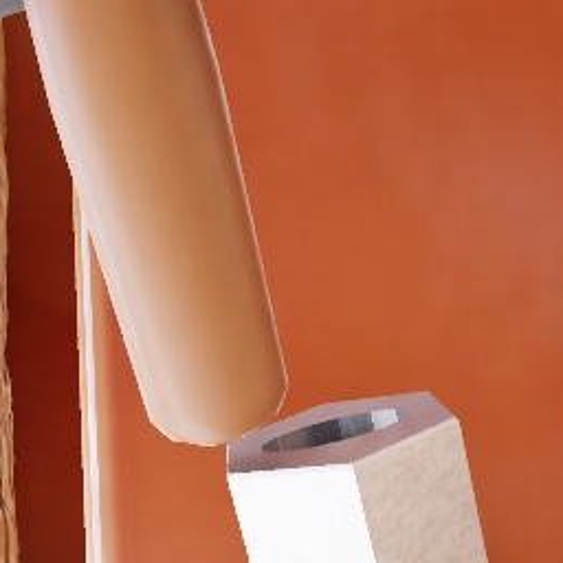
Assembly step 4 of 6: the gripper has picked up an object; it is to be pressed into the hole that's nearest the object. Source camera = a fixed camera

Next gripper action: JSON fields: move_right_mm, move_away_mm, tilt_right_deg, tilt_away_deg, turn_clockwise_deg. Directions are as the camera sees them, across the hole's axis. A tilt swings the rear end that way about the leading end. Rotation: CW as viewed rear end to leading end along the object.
{"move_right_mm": 12.7, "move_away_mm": 5.1, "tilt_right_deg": 0, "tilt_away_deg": 0, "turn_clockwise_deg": 0}
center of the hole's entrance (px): (334, 429)
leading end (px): (227, 432)
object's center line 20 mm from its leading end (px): (183, 265)
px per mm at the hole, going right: 8.0
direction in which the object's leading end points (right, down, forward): [0.23, 0.94, 0.26]
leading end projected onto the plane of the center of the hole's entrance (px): (236, 465)
